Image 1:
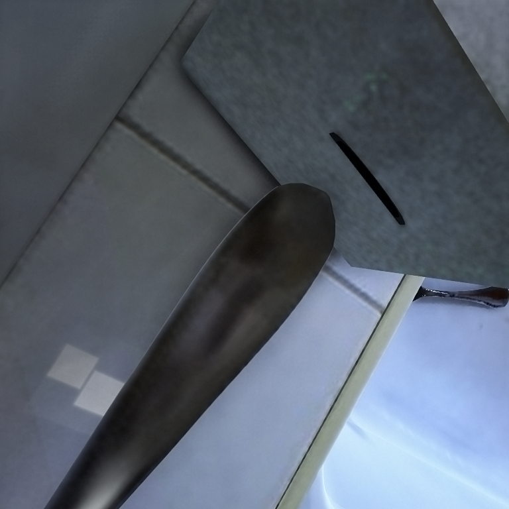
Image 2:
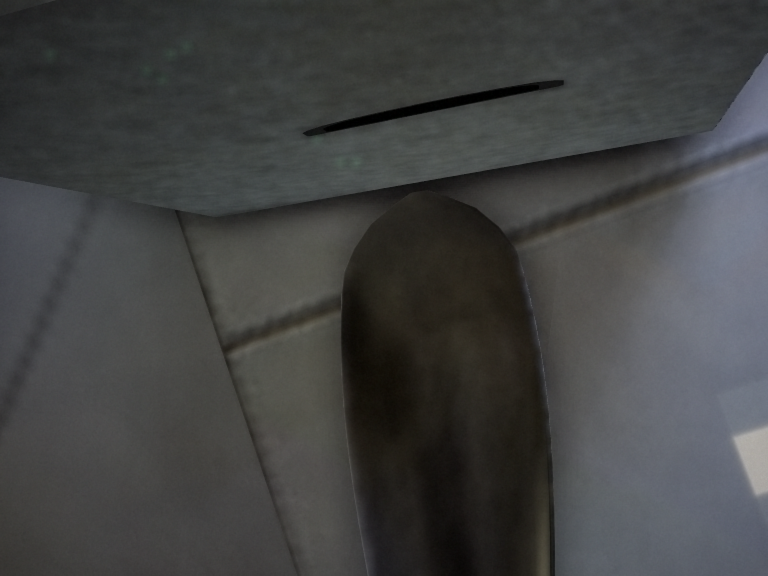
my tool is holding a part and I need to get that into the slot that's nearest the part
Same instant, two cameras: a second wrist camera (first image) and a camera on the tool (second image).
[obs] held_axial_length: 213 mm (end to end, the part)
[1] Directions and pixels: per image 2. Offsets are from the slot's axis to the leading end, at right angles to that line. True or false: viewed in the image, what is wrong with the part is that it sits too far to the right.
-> False

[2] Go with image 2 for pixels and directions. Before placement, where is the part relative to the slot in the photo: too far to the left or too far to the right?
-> It's too far to the left.

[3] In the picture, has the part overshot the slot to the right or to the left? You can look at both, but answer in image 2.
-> It has overshot to the left.

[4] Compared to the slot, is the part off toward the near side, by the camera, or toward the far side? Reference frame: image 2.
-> Toward the far side, 6.9 mm.

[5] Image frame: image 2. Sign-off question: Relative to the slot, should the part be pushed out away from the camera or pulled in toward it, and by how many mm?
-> In toward the camera, 6.9 mm

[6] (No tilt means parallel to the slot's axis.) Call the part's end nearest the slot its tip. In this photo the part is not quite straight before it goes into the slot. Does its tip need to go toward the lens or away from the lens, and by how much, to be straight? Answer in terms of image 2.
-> Toward the lens, 8°
